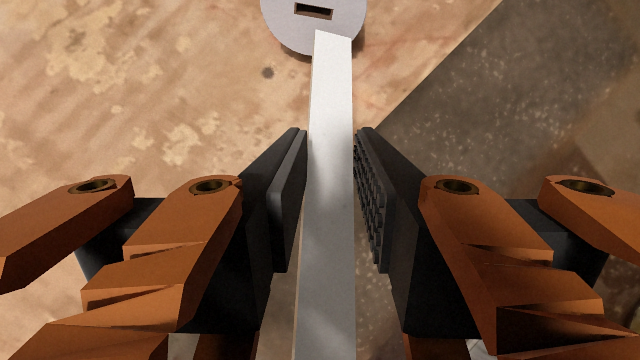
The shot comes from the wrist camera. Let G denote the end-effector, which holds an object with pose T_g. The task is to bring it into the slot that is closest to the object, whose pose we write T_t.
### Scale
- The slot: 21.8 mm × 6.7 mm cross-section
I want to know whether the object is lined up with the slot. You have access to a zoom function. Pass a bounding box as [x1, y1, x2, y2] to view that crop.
[220, 0, 410, 190]
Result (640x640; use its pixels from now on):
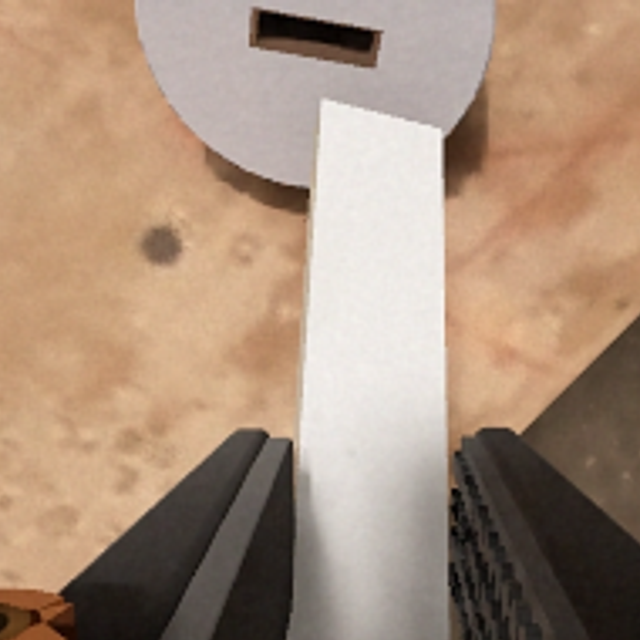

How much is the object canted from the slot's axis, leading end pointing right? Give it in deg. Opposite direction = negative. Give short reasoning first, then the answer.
Leading end at (377, 129)
50 mm back along its center line: (371, 365)
If it were straight, that would be at (368, 360)
The difference has a component of 3.4 px right
At about 6.76 px/mm, that's 3.4 / 6.76 = 0.5 mm
Its tail end leans asin(0.5 / 50) = 1° that way, so its leading end points left
Answer: -1

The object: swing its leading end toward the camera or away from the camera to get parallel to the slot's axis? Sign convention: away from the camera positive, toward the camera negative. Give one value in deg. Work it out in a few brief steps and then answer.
Leading end at (377, 129)
50 mm back along its center line: (371, 365)
If it were straight, that would be at (368, 360)
The difference has a component of 4.1 px away from the camera
At about 4.54 px/mm, that's 4.1 / 4.54 = 0.9 mm
Its tail end leans asin(0.9 / 50) = 1° that way, so its leading end points toward the camera
Answer: 1

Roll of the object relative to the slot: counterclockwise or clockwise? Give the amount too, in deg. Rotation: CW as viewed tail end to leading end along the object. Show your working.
Across its leading end, its midline runs from (317, 114) to (435, 144)
Matched to the slot, that would run from (316, 119) to (437, 139)
So it's rolled about 5° clockwise
Answer: clockwise, 5°

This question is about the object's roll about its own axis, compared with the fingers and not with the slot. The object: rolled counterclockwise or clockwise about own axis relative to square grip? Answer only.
clockwise

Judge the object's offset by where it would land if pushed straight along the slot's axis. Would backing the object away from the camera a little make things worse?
No

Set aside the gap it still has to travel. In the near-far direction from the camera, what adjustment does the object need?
Move it farther from the camera.

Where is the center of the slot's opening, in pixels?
(315, 38)

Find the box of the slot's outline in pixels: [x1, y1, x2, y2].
[255, 9, 375, 66]

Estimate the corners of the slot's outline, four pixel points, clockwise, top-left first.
(257, 9), (375, 31), (369, 66), (255, 46)

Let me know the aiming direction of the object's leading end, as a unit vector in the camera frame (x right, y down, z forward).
[0.04, -0.92, 0.40]

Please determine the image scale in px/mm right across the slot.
5.4

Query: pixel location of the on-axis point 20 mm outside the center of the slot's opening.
(308, 111)

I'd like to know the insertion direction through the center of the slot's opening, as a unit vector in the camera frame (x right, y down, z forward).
[0.05, -0.91, 0.42]

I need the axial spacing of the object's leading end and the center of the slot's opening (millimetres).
26.8 mm

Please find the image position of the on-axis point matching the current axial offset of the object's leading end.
(306, 137)

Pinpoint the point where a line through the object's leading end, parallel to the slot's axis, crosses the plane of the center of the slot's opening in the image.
(381, 29)
